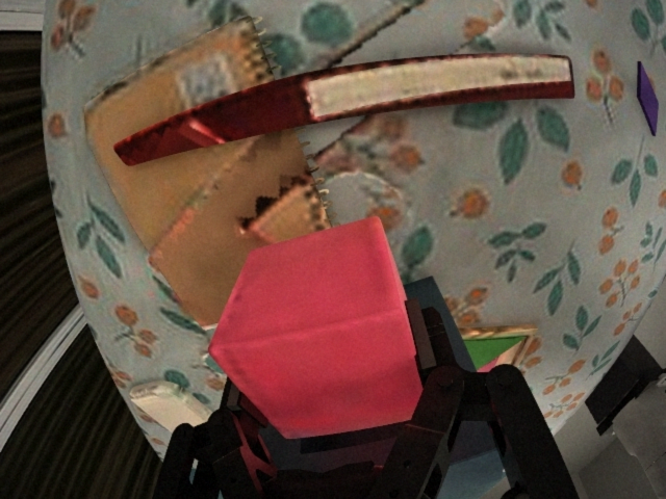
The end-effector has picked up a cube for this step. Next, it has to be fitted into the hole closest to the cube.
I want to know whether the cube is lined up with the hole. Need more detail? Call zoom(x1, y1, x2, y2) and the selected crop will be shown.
zoom(230, 119, 610, 499)
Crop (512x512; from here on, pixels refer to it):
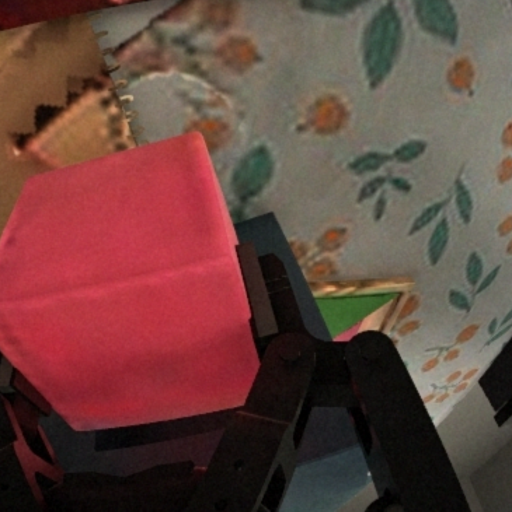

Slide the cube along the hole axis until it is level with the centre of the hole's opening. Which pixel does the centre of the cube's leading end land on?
(190, 382)

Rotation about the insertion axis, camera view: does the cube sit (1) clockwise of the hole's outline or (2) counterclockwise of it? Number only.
1

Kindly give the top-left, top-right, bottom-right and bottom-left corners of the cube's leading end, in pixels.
(91, 297), (243, 260), (279, 398), (75, 432)

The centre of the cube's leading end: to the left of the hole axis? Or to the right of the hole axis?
Right

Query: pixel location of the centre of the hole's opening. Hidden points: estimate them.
(173, 370)

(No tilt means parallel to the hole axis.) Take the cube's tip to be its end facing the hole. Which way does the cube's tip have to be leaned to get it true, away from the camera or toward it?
Toward

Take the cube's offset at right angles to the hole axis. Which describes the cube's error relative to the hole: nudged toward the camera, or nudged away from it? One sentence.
It's nudged toward the camera.

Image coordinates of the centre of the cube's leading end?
(169, 342)

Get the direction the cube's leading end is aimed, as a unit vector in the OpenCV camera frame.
[0.31, 0.83, 0.47]

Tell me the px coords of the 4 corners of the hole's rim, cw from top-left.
(102, 331), (238, 294), (269, 416), (94, 452)

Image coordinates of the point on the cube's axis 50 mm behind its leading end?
(127, 250)

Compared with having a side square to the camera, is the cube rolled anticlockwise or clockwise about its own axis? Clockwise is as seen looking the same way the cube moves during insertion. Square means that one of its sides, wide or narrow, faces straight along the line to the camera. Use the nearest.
Clockwise

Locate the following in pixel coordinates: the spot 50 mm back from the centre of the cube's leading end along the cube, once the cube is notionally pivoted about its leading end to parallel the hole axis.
(122, 249)
